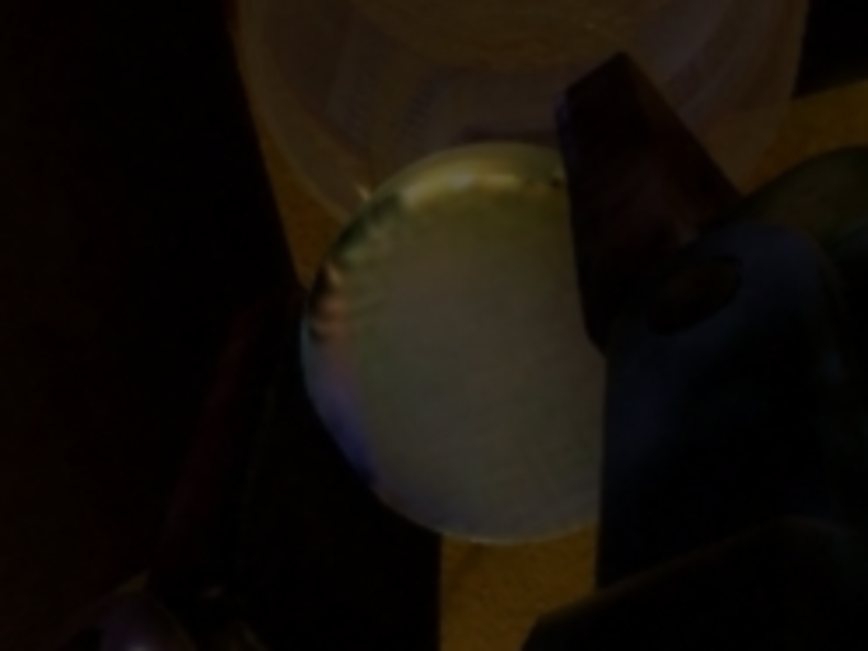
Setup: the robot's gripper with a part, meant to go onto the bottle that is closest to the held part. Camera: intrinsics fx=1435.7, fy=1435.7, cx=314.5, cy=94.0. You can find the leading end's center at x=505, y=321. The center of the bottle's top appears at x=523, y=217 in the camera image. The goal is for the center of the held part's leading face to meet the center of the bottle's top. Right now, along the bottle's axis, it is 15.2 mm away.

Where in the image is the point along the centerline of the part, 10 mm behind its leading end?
x=486, y=362
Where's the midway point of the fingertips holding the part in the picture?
x=497, y=282
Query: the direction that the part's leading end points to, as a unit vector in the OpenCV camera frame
[0.26, -0.15, 0.95]
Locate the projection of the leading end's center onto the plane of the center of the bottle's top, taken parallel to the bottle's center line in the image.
x=504, y=220
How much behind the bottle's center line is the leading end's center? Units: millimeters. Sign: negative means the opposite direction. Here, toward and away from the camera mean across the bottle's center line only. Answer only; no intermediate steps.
0
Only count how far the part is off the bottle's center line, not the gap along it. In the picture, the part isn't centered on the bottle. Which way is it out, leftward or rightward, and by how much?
Leftward, 2 mm
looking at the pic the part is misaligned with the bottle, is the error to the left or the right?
to the left
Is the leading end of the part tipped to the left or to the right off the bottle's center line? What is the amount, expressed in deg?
Right, 7.8 deg
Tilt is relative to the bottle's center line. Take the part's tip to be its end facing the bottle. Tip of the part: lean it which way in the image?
Left
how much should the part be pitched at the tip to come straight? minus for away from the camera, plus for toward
+18.2°
